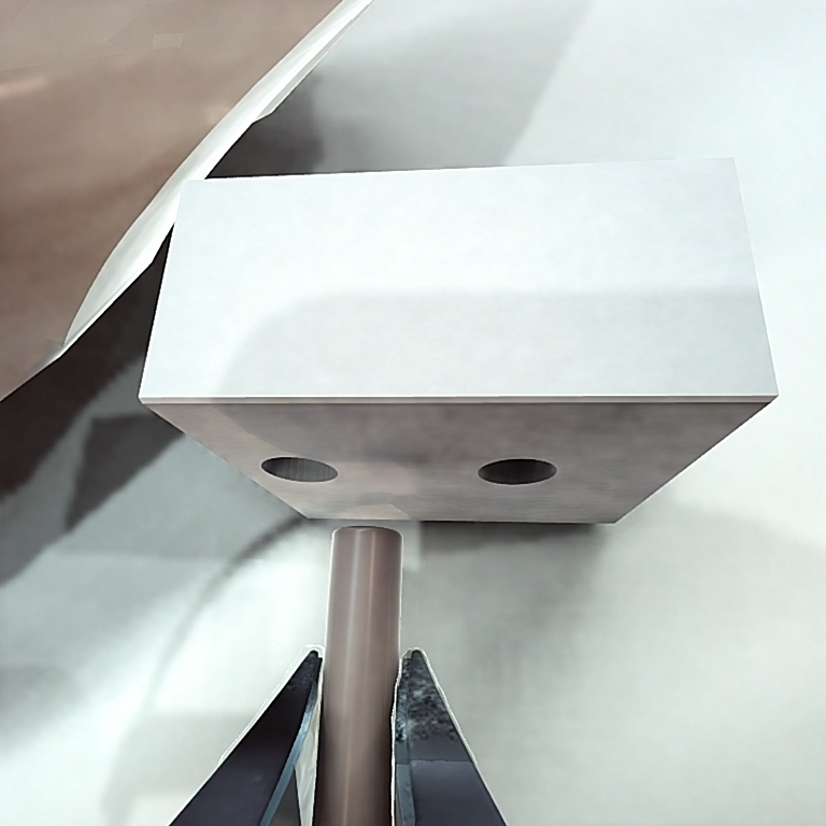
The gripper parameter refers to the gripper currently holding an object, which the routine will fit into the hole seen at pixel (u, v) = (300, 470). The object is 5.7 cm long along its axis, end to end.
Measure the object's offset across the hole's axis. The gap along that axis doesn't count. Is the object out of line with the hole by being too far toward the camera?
Yes

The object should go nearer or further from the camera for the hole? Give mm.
Further, 6.2 mm.

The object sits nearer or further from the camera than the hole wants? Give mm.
Nearer, 6.2 mm.

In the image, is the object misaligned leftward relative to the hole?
No

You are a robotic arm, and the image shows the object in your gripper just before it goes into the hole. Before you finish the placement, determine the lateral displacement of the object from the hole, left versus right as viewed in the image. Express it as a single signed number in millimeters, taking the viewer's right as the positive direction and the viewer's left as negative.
+12.9 mm

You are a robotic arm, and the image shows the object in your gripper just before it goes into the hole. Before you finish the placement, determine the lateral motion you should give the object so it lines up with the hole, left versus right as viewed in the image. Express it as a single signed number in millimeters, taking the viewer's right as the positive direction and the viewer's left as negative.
-12.9 mm
